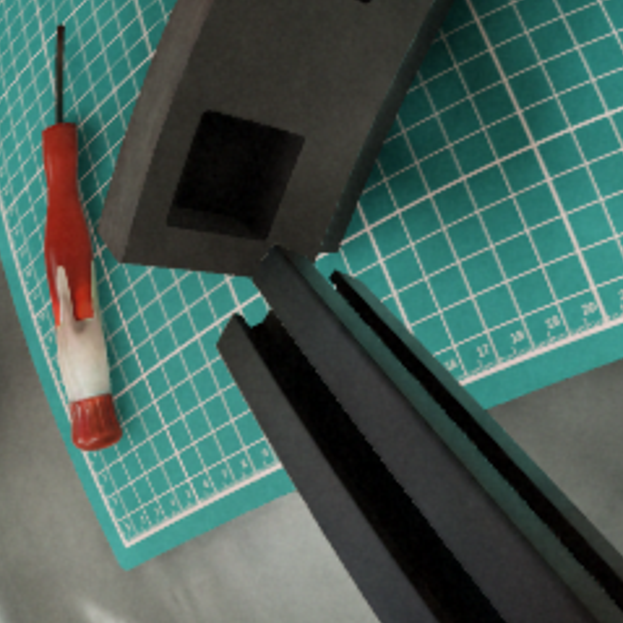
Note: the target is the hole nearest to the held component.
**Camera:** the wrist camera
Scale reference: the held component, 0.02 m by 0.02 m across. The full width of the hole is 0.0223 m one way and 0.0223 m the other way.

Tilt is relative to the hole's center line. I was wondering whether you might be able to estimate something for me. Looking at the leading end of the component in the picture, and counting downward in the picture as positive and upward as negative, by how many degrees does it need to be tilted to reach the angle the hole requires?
+1.7°
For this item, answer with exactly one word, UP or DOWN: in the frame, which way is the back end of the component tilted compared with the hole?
DOWN
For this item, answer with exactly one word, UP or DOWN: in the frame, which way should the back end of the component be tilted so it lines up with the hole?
UP
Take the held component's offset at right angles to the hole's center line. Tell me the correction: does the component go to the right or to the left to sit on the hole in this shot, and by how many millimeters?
To the right, 5.6 millimeters
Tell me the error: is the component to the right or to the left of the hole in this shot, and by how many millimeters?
To the left, 5.6 millimeters
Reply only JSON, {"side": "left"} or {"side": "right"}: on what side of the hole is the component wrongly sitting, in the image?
{"side": "left"}
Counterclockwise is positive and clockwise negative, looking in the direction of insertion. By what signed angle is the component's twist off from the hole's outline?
-10.2°
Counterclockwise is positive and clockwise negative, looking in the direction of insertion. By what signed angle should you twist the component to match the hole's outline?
+10.2°
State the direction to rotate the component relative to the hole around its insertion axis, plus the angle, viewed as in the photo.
counterclockwise, 10.2°
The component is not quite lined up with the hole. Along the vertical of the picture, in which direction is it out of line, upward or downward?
Downward
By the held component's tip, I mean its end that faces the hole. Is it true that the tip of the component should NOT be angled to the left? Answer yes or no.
no
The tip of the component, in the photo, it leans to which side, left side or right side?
right
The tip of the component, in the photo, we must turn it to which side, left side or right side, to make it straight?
left
